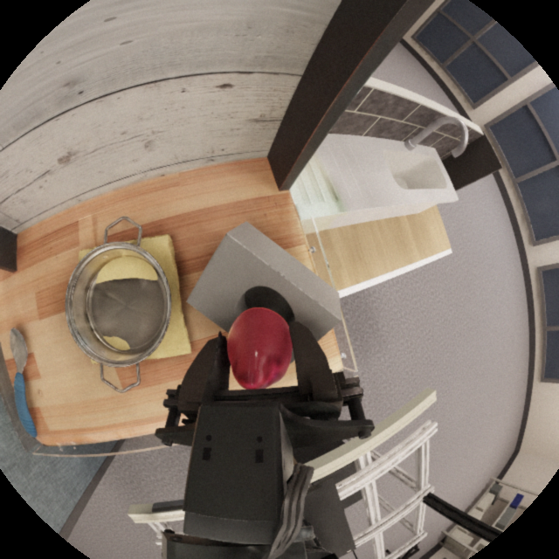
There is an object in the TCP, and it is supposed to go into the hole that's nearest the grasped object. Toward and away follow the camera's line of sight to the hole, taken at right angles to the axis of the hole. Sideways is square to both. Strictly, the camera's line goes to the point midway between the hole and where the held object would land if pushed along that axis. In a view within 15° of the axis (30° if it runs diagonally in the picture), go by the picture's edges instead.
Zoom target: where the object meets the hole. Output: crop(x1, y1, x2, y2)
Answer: crop(180, 220, 360, 400)
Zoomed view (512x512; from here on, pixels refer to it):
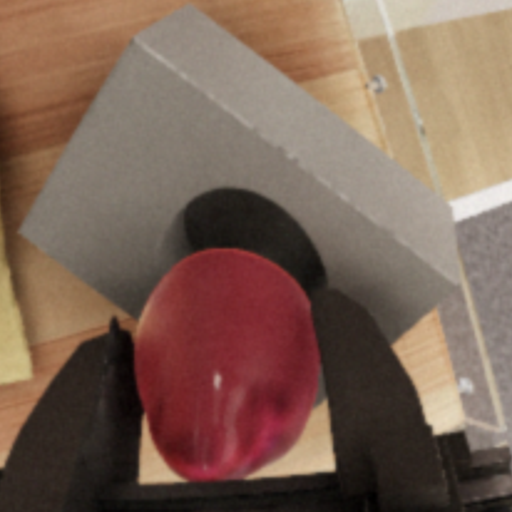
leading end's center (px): (227, 322)
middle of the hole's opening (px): (237, 275)
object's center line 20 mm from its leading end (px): (225, 389)
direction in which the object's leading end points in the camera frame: [-0.03, -0.52, 0.86]
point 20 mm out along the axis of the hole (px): (215, 326)
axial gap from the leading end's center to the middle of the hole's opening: 10.8 mm
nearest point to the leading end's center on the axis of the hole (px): (226, 301)

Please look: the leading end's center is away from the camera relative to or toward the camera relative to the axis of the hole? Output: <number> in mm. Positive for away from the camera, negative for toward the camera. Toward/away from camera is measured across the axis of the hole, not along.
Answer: 5.7

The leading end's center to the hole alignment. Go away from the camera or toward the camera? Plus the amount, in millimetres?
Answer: 5.7 mm toward

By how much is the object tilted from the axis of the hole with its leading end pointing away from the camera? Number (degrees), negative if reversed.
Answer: -2

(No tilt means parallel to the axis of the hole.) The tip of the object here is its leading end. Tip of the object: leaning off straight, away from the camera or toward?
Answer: Toward
